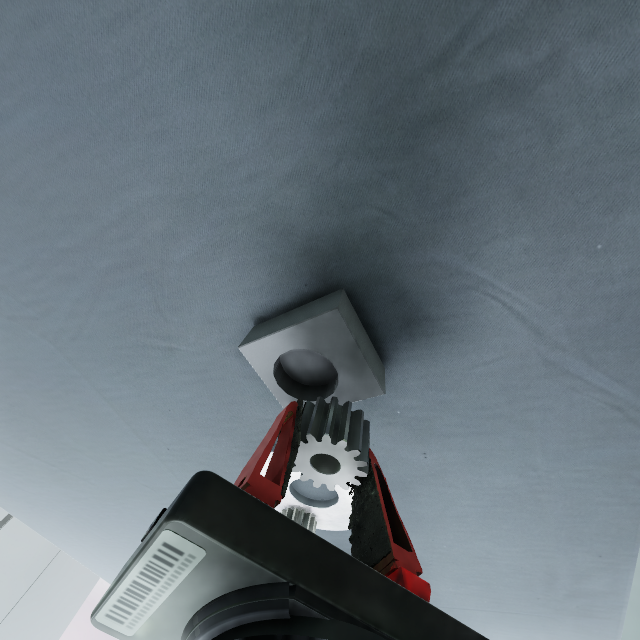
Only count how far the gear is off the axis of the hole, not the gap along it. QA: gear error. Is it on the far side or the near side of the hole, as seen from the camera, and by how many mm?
Far side, 4.2 mm

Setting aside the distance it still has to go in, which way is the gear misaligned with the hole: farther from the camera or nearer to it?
Farther

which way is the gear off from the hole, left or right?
right

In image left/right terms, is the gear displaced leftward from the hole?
No

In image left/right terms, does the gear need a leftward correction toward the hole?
Yes
